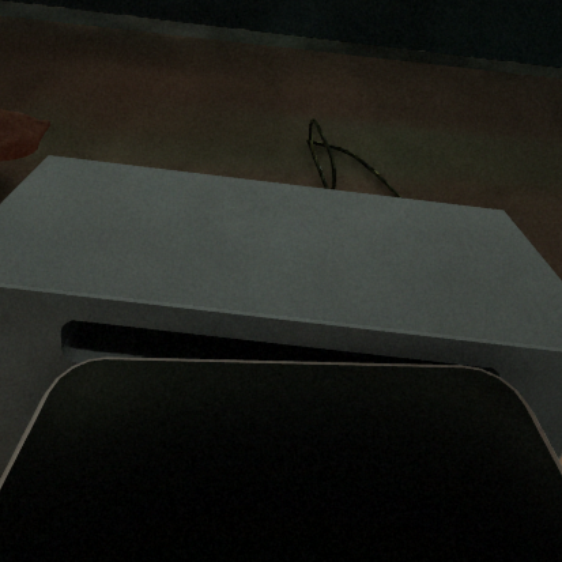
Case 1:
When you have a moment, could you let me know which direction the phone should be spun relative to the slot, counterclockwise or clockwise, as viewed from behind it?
Clockwise
